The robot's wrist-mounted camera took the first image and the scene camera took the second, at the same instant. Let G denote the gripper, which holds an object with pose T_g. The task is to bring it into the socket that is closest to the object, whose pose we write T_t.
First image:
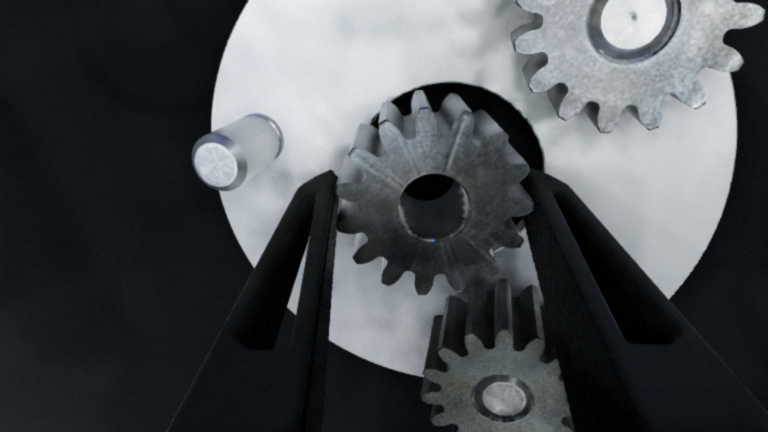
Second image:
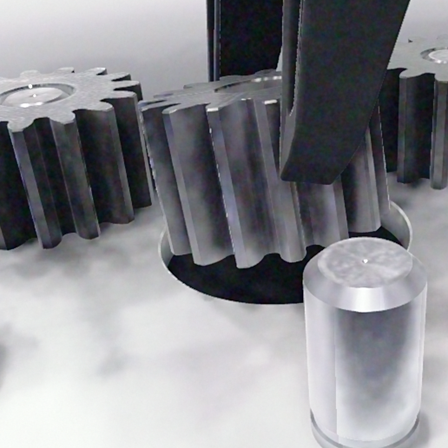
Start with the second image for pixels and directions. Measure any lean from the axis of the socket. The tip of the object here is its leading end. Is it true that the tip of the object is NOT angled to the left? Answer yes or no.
yes
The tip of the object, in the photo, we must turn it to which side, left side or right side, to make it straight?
left
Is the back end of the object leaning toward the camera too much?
No
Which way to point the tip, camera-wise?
Away from the camera.
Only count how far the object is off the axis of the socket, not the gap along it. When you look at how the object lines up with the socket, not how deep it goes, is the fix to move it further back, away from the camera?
Yes
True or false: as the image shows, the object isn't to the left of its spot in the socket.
False
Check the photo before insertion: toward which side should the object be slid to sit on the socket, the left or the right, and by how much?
The right, 1.2 mm
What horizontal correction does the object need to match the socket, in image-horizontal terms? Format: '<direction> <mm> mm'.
right 1.2 mm
